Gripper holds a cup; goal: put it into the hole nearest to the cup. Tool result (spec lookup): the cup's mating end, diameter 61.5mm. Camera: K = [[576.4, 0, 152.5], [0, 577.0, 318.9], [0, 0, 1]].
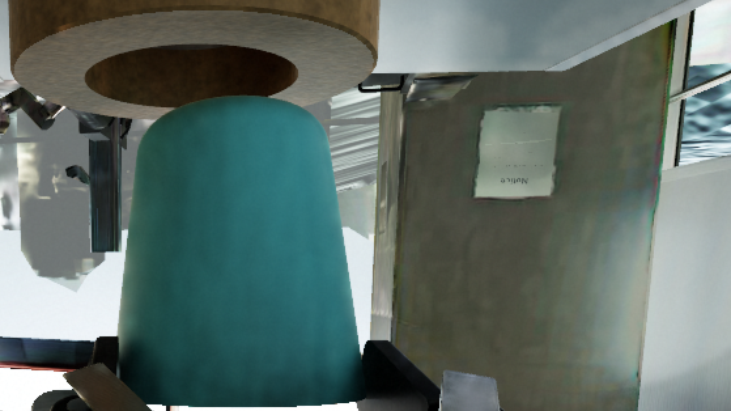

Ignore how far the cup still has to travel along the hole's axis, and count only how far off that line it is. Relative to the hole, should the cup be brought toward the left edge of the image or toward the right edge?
It should be brought toward the left edge.

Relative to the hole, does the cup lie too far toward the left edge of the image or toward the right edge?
It lies too far toward the right edge.

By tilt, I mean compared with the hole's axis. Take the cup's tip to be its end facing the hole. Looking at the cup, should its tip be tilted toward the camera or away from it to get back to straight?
toward

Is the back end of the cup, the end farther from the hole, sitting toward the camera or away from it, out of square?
Toward the camera

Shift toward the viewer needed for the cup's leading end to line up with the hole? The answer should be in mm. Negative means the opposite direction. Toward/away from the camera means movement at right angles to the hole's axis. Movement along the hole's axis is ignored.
-3.9

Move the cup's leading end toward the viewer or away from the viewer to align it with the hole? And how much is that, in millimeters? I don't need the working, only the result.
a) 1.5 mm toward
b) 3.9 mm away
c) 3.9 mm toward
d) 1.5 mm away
b

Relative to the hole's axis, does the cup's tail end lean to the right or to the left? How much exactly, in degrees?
right, 1 deg

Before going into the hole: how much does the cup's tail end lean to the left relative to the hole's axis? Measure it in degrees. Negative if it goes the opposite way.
-1

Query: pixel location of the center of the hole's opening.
(190, 81)

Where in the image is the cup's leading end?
(230, 124)

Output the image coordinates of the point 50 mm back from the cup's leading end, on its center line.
(232, 283)

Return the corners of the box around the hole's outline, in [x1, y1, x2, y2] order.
[84, 43, 298, 107]

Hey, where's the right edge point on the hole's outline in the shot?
(297, 78)

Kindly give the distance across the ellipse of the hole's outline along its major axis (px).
214 px

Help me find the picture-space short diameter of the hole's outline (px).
64 px

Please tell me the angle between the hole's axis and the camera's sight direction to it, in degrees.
74 deg

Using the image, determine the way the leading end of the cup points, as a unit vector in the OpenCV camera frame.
[-0.01, -1.00, 0.05]

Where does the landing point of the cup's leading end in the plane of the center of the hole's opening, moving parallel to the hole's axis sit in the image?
(230, 76)

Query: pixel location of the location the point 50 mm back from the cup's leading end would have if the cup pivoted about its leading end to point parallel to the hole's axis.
(228, 284)
